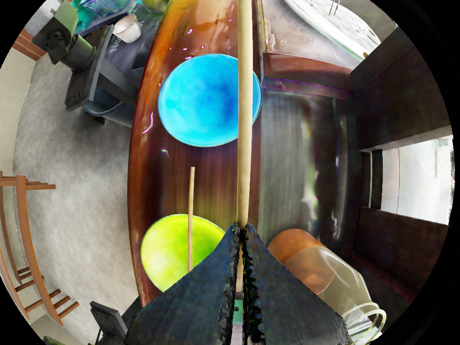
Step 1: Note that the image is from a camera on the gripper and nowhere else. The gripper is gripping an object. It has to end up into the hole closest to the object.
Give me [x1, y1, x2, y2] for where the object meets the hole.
[200, 240, 300, 340]
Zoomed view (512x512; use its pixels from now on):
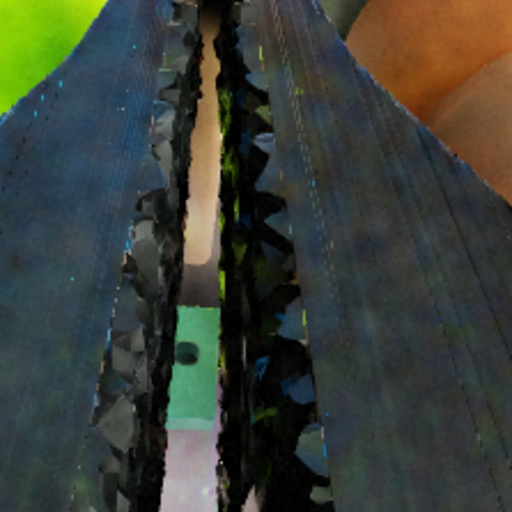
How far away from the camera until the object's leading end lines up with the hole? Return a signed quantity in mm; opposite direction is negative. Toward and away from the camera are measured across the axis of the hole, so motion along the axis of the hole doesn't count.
3.0
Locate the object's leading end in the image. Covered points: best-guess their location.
(195, 251)
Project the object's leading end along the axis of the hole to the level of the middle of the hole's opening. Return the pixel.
(182, 362)
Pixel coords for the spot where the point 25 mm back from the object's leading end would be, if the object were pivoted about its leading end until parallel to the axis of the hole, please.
(201, 196)
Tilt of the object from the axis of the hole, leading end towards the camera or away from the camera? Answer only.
away
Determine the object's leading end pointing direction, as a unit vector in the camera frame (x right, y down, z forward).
[0.02, 0.83, 0.56]
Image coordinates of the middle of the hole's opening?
(186, 353)
